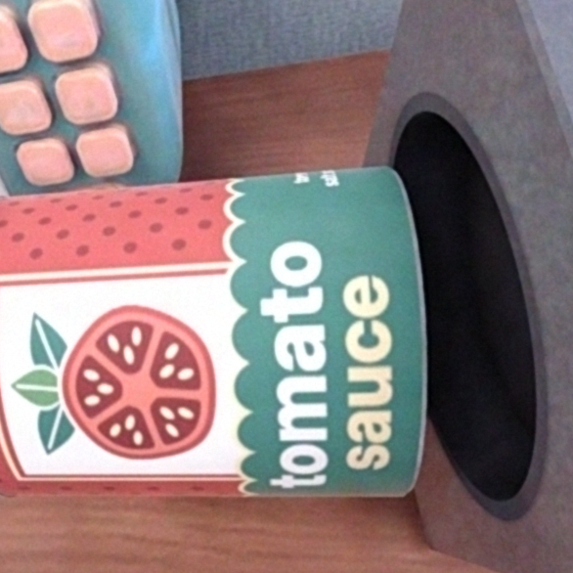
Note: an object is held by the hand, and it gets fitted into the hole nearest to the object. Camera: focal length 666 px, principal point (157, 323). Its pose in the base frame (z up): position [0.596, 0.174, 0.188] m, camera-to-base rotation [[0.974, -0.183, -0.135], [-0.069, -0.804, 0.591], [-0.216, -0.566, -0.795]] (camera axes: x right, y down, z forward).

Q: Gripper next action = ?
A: Tilt the object's rear end 8.5° toward the bottom of the picture and 2.3° toward the viewer, pivoting on its leading end. Shift the object 2.7 mm toward the top of the picture and 15.2 mm toward the viewer. Then slide it straight in.
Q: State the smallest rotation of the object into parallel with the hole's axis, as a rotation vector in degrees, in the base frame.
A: [0, -3, 8]
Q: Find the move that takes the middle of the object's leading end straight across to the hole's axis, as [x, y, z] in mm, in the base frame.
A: [0.0, -6.1, 14.2]
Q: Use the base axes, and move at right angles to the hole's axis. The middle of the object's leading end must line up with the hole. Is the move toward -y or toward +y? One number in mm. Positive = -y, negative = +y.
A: 6.1
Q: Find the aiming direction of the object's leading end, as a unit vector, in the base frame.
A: [0.99, -0.14, -0.05]
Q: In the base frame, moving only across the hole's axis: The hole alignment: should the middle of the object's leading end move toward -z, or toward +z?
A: +z
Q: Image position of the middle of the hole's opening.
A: (446, 306)
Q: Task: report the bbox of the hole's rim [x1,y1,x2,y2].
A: [391, 111, 535, 501]
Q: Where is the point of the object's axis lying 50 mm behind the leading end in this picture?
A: (149, 340)
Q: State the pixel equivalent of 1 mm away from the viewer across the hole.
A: 1.7
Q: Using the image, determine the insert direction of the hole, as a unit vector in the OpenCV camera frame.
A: [0.97, -0.19, -0.13]
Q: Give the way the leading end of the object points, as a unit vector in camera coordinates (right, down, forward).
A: [0.98, -0.04, -0.18]
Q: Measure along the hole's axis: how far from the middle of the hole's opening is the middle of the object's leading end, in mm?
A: 6.9 mm
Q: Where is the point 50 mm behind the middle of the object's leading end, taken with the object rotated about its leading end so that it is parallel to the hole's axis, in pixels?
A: (151, 374)
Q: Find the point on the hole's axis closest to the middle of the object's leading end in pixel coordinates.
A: (406, 313)
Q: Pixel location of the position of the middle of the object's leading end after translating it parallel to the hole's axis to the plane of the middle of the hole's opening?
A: (427, 324)
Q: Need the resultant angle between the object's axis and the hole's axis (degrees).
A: 8.8°
